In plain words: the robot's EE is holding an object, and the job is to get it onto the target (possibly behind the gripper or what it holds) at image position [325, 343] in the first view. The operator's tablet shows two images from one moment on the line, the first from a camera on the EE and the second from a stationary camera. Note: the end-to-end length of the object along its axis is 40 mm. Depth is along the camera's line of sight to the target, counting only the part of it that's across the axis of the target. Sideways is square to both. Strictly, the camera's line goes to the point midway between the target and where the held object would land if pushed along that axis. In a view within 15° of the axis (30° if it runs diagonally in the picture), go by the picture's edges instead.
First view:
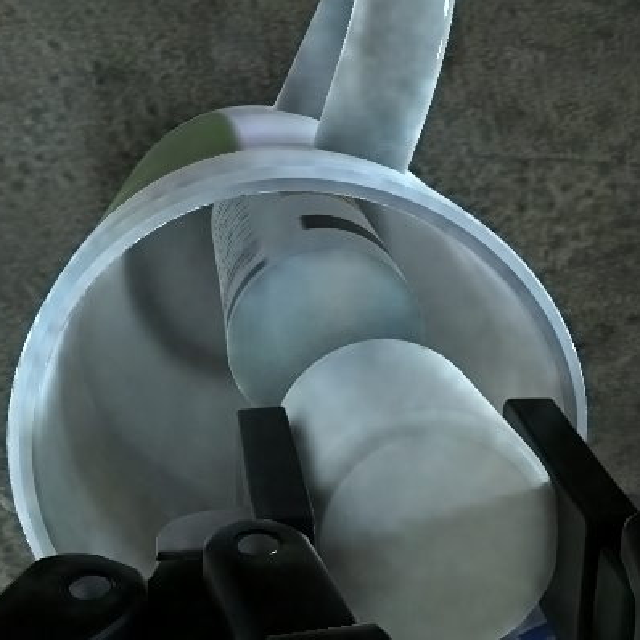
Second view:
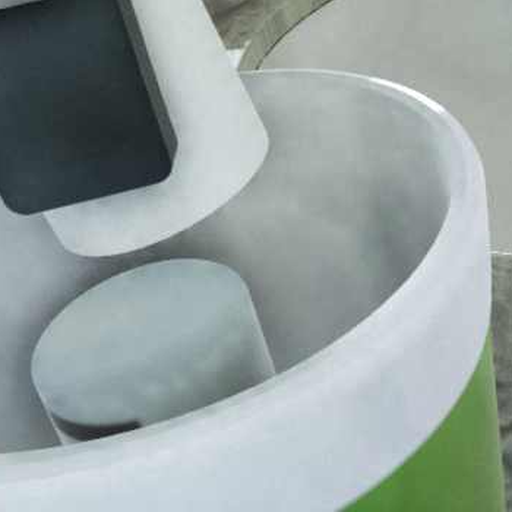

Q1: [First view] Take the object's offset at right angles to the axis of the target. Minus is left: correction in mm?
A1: -2.6 mm
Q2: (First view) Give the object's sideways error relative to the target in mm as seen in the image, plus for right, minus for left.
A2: +2.6 mm
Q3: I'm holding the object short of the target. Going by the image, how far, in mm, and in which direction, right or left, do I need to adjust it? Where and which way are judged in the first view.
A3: 2.6 mm, left
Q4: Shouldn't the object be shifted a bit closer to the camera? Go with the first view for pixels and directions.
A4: Yes
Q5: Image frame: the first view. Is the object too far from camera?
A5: Yes
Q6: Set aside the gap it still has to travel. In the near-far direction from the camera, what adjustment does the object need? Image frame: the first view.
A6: Move it nearer the camera.
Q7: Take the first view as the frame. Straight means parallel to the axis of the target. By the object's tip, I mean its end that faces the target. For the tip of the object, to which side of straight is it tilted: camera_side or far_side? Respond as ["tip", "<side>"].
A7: ["tip", "far_side"]
